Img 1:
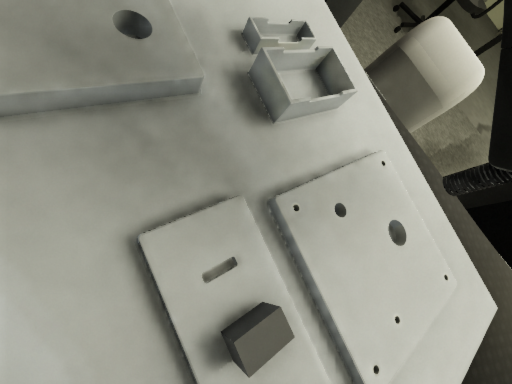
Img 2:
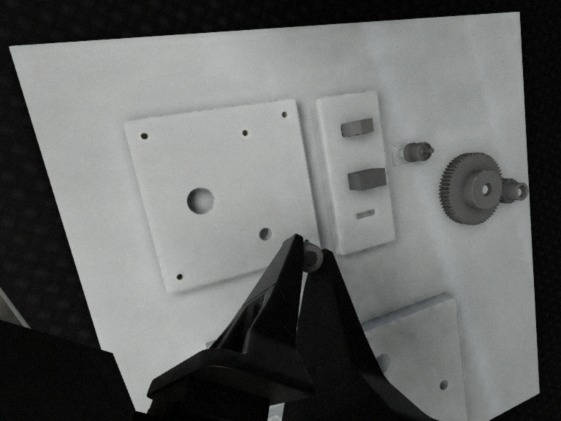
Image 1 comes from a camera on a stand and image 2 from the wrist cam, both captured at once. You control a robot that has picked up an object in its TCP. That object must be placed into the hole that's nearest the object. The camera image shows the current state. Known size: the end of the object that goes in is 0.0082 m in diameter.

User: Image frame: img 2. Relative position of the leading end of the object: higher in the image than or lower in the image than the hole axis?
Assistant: higher
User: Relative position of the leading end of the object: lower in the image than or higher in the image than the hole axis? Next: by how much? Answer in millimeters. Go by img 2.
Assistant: higher, 3.7 mm
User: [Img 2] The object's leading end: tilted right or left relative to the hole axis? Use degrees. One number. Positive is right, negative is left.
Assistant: 0
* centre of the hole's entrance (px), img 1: (340, 210)
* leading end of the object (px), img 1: (448, 186)
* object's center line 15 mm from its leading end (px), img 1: (498, 172)
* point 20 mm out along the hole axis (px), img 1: (368, 201)
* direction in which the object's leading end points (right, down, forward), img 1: [-0.41, 0.30, 0.86]
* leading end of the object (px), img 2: (289, 245)
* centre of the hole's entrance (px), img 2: (265, 234)
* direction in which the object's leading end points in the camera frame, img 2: [-0.32, -0.11, 0.94]
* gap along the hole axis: 54.9 mm
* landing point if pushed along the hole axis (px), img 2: (262, 229)
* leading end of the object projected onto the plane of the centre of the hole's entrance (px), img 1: (345, 215)
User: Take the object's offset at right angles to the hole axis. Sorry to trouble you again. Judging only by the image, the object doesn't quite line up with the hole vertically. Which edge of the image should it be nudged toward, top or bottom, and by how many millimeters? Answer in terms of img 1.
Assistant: Top, 3.7 mm
